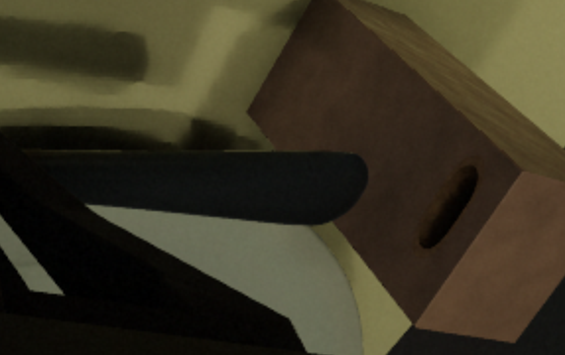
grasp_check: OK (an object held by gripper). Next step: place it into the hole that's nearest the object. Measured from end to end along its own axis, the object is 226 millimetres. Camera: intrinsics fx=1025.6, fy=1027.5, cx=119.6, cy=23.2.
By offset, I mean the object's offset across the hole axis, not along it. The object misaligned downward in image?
Yes

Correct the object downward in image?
No

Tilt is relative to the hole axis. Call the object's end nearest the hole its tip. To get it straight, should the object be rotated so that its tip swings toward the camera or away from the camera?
Toward the camera

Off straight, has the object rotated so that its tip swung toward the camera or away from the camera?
Away from the camera

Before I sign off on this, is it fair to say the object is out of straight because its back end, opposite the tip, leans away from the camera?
No

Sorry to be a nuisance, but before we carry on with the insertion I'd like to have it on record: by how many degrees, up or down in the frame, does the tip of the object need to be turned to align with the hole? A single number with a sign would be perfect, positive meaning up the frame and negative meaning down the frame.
-7.7°

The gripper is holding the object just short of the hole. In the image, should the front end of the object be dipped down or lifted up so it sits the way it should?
down

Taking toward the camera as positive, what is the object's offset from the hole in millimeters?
-3.6 mm

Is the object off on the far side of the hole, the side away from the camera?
Yes
